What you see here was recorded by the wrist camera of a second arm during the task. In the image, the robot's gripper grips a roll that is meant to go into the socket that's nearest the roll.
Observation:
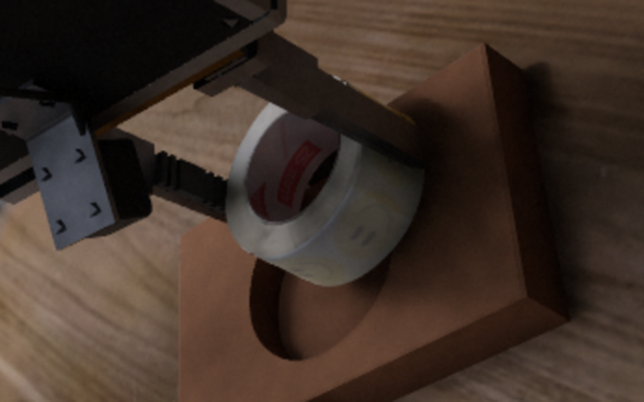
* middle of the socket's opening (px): (319,264)
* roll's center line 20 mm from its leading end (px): (313,174)
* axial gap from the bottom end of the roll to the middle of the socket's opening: 2 mm
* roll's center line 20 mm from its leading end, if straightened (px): (312,173)
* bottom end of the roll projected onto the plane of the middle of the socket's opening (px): (357,199)
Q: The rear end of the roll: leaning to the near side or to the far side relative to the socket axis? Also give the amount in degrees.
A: 1° to the near side
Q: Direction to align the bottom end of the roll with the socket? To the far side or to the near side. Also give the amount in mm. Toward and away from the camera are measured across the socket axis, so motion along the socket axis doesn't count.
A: 1 mm to the far side
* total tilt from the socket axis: 1°
